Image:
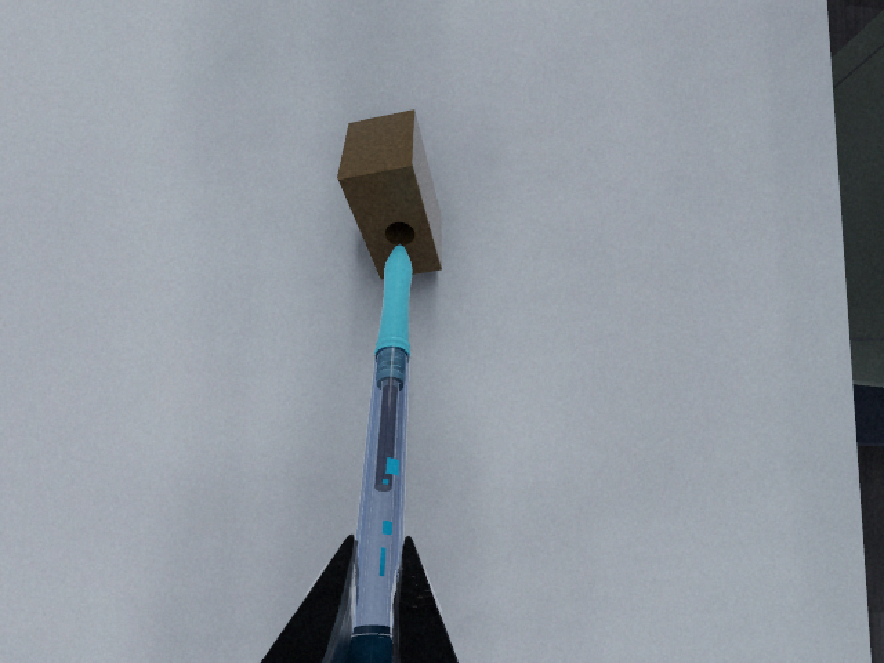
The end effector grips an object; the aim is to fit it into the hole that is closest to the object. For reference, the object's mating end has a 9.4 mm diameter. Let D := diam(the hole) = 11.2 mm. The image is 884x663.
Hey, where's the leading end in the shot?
(400, 241)
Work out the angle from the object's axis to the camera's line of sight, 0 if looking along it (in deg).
36.7
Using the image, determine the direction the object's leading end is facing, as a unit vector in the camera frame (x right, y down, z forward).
[-0.02, -0.73, 0.68]
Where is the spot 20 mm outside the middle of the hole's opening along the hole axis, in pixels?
(397, 271)
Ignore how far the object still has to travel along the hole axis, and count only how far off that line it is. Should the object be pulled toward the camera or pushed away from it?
pushed
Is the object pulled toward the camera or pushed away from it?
pulled
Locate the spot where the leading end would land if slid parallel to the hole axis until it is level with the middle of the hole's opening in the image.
(401, 230)
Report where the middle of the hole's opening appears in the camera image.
(400, 234)
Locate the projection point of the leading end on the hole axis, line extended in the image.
(399, 245)
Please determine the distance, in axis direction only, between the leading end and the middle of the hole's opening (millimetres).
6.3
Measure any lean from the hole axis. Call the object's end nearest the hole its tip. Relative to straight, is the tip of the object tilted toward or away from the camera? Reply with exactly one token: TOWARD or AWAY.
AWAY
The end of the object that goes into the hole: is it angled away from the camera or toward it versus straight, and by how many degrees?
Away from the camera, 4.0°
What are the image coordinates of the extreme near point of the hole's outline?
(400, 222)
